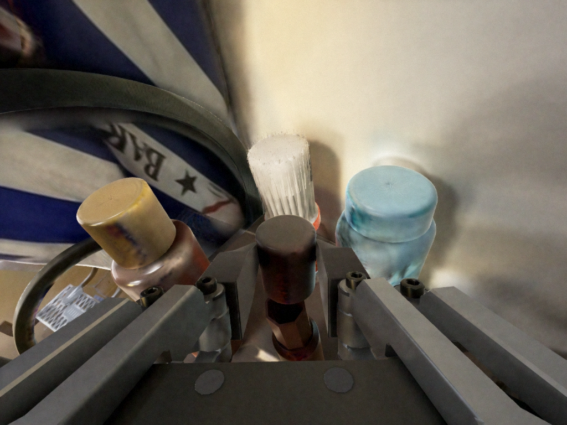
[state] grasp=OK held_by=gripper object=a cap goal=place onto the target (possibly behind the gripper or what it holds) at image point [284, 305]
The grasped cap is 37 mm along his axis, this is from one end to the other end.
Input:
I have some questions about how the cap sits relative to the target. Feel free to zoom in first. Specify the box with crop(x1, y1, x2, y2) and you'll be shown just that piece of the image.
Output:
crop(210, 190, 390, 370)
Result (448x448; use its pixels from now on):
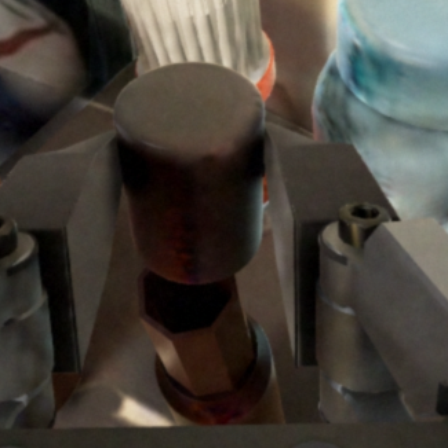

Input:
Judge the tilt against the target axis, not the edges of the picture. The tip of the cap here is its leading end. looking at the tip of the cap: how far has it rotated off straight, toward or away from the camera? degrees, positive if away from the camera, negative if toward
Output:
-7°

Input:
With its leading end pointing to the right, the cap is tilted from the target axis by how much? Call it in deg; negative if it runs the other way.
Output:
-8

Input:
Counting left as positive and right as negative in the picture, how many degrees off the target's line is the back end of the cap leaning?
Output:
-8°

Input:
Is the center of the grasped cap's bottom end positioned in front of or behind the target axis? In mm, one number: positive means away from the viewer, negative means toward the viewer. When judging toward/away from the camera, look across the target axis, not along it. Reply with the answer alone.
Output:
6.9
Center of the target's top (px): (186, 287)
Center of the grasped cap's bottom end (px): (196, 229)
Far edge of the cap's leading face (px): (179, 184)
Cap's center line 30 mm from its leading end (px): (187, 128)
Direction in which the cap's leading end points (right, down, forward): [0.07, 0.82, 0.56]
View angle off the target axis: 28°

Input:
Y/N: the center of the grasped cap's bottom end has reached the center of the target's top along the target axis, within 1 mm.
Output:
No
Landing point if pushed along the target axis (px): (203, 252)
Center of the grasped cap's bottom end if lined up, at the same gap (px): (178, 265)
